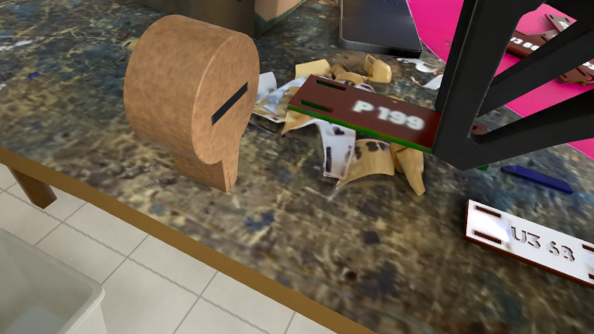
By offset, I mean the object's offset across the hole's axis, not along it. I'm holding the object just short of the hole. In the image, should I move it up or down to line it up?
down
